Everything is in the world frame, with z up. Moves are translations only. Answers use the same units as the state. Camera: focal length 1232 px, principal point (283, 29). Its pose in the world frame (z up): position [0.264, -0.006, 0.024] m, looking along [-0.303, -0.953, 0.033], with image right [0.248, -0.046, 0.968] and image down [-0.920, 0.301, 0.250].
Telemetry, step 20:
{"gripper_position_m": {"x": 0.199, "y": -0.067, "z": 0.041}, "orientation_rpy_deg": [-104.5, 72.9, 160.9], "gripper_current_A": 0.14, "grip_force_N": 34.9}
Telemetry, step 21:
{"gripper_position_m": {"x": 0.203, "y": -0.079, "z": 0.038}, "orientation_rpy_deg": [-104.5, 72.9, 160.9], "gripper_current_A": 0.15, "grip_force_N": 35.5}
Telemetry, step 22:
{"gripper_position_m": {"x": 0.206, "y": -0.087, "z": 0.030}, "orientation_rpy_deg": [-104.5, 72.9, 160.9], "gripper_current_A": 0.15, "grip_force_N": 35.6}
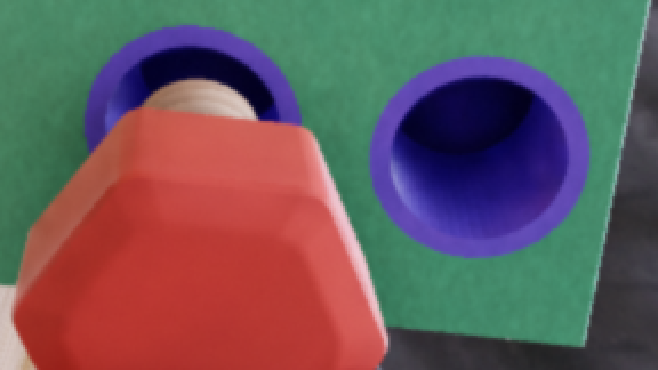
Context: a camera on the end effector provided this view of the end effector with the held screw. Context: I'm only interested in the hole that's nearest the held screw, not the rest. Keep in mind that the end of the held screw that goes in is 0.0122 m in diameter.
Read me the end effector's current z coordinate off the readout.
0.030

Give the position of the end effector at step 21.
{"x": 0.203, "y": -0.079, "z": 0.038}

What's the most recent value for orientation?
[-104.5, 72.9, 160.9]
